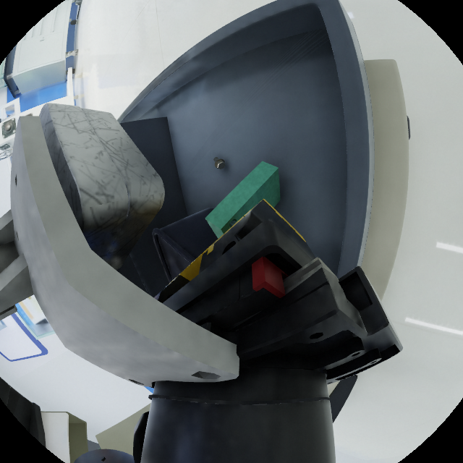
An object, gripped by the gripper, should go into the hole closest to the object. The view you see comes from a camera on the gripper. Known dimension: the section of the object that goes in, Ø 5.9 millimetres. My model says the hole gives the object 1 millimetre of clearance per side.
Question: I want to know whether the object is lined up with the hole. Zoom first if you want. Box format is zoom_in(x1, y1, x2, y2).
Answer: zoom_in(180, 180, 280, 280)
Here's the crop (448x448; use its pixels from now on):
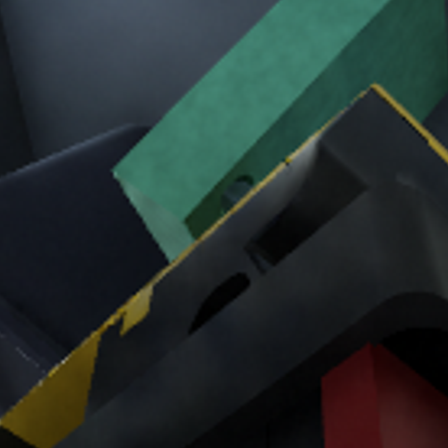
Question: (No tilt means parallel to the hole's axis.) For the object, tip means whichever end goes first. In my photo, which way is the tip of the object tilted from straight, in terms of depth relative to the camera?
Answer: Away from the camera
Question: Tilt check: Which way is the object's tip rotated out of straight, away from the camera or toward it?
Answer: The tip is rotated 10° away from the camera.
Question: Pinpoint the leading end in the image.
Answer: x=235, y=197
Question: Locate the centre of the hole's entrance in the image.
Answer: x=237, y=196
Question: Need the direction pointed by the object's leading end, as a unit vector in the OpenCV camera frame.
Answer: [-0.63, -0.46, 0.63]
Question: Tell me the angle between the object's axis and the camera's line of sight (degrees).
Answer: 50
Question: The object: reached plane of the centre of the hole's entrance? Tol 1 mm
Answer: yes
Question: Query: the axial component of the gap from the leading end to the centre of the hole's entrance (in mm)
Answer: 0.7
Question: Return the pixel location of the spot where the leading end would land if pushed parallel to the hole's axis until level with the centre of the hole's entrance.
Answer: x=231, y=195
